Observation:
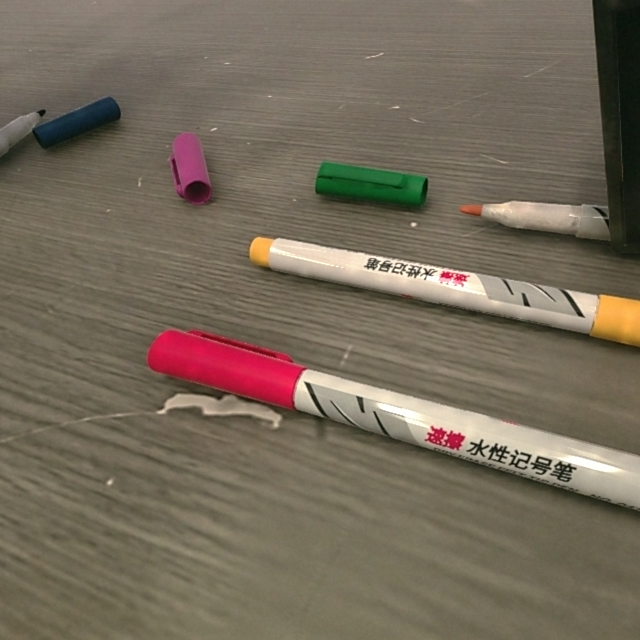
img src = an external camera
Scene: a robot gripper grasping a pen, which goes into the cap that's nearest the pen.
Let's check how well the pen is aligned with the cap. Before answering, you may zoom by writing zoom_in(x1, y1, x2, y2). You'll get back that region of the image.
zoom_in(370, 140, 550, 320)
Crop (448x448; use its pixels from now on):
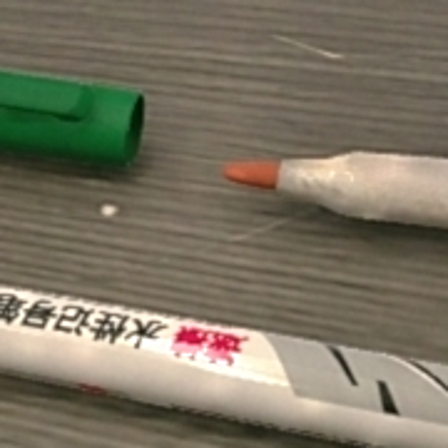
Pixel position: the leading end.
(222, 171)
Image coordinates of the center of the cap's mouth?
(135, 130)
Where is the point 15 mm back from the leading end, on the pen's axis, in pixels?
(340, 183)
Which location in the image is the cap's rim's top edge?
(141, 96)
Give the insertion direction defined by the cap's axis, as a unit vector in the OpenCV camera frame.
[-0.91, -0.22, 0.35]
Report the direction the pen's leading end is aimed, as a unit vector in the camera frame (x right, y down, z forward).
[-0.93, -0.17, 0.32]
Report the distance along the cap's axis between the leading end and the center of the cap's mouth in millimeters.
14 mm
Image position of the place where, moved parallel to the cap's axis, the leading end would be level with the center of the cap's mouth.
(120, 156)
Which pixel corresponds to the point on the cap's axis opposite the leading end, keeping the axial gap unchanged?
(235, 143)
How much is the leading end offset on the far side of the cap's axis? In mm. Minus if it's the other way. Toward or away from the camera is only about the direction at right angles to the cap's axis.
-6
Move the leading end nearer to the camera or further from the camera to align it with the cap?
further
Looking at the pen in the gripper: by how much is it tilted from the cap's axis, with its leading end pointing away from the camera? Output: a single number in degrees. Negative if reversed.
-3
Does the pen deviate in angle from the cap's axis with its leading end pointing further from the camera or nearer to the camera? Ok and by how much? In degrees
nearer, 3°
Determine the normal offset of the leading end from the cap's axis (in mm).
7 mm
